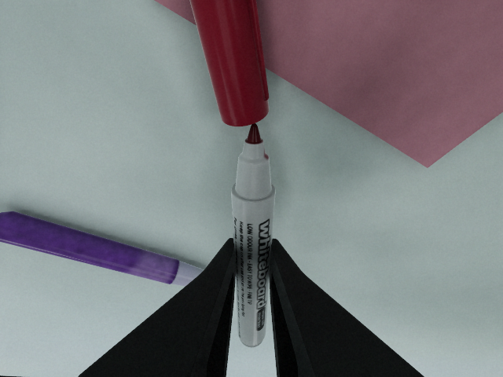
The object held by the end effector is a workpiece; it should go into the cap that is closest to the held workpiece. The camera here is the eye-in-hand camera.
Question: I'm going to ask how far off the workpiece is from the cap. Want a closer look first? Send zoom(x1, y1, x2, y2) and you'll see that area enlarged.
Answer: zoom(200, 90, 310, 200)
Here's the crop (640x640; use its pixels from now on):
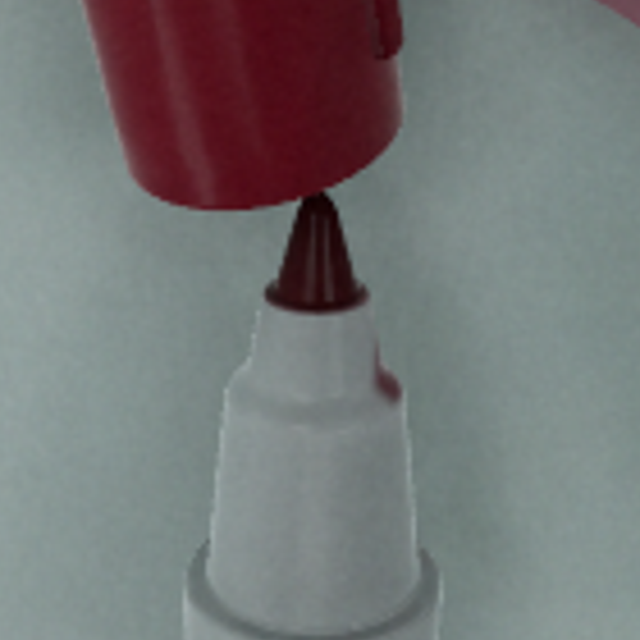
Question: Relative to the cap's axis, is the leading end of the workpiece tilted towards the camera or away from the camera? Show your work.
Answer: Leading end at [317, 185]
20 mm back along its center line: [313, 504]
If it were straight, that would be at [369, 461]
The difference has a component of 40.6 px towards the camera
At about 10.63 px/mm, that's 40.6 / 10.63 = 3.8 mm
Its back end leans asin(3.8 / 20) = 11° that way, so its leading end points away from the camera
=> away
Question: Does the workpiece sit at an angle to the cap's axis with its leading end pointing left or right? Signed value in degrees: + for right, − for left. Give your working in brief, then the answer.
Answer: Leading end at [317, 185]
20 mm back along its center line: [313, 504]
If it were straight, that would be at [369, 461]
The difference has a component of 63.3 px left
At about 16.03 px/mm, that's 63.3 / 16.03 = 3.9 mm
Its back end leans asin(3.9 / 20) = 11° that way, so its leading end points right
=> 11
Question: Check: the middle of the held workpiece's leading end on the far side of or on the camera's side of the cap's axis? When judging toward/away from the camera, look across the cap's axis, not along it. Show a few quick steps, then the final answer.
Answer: Leading end at [317, 185], cap at [264, 133]
Gap along the axis ≈ 1.9 mm
Pushed straight in, it lands at [311, 154]
Its miss has a component of 30.2 px towards the camera
Scale that way ≈ 9.25 px/mm
Offset = 30.2 / 9.25 = 3.3 mm
=> camera's side
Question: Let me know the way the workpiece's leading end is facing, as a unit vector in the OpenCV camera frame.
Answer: [0.01, -0.84, -0.55]
